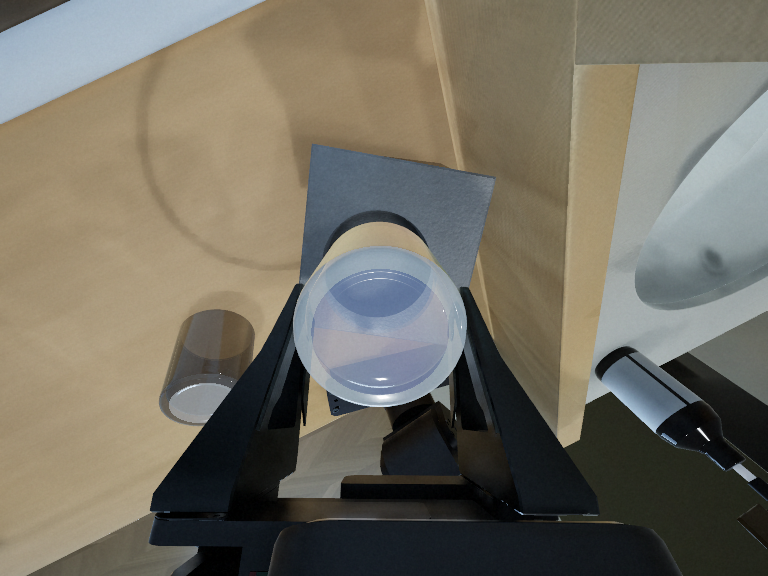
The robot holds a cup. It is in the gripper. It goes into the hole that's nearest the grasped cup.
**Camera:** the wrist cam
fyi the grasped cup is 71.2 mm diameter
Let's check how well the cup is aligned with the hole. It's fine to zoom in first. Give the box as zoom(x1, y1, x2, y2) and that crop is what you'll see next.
zoom(290, 140, 490, 340)
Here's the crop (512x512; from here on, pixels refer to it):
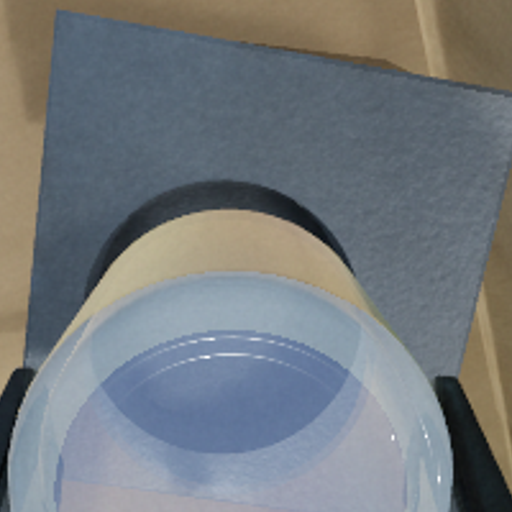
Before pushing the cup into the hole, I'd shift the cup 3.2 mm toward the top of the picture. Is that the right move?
Yes. It's already straight, so go ahead.
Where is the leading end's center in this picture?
(229, 359)
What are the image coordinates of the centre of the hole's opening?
(222, 323)
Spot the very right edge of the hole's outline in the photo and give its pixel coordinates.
(361, 323)
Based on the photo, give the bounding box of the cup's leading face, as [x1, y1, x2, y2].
[81, 209, 375, 494]
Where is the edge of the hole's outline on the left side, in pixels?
(82, 324)
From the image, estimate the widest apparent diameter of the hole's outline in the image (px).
279
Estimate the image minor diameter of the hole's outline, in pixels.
272
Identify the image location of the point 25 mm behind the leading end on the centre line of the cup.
(229, 389)
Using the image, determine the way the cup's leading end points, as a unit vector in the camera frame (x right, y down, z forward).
[-0.02, -0.28, 0.96]
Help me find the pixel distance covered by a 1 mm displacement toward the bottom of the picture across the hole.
3.6
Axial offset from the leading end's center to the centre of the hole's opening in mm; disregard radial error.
Can't tell exactly from nearly end-on: roughly 8 to 31 mm. A look from the side would help.
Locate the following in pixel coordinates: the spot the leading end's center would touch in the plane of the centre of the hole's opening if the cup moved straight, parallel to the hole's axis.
(227, 335)
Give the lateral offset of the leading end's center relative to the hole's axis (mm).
3.5
